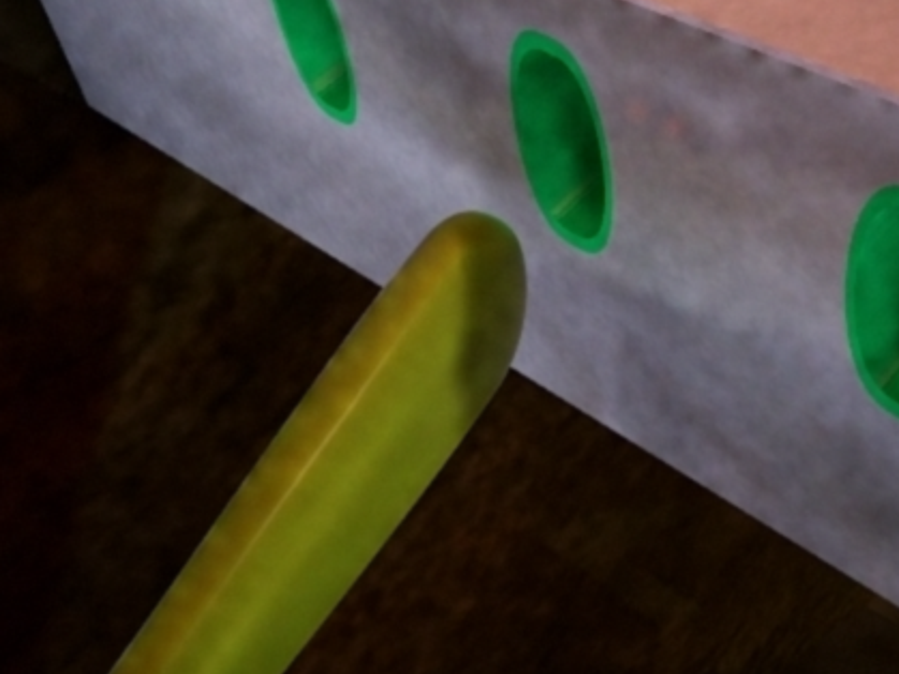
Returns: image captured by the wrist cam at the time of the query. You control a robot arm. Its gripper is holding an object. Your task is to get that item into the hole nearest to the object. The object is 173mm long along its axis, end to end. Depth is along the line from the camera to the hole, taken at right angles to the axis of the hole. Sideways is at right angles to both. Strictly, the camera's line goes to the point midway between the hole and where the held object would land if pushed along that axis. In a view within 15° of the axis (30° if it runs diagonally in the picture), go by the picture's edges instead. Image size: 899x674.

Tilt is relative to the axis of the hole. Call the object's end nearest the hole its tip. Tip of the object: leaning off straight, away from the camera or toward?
Away
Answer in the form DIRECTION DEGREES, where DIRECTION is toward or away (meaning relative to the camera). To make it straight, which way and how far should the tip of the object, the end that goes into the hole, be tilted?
toward 8
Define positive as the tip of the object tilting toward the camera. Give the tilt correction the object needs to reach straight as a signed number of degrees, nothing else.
8
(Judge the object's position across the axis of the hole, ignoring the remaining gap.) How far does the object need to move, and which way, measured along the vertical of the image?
4.4 mm toward the top
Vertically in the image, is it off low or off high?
Low
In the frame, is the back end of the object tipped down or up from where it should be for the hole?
down
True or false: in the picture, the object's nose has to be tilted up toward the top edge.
False
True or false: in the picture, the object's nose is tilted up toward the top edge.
True
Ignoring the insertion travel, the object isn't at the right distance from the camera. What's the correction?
Bring it closer to the camera.
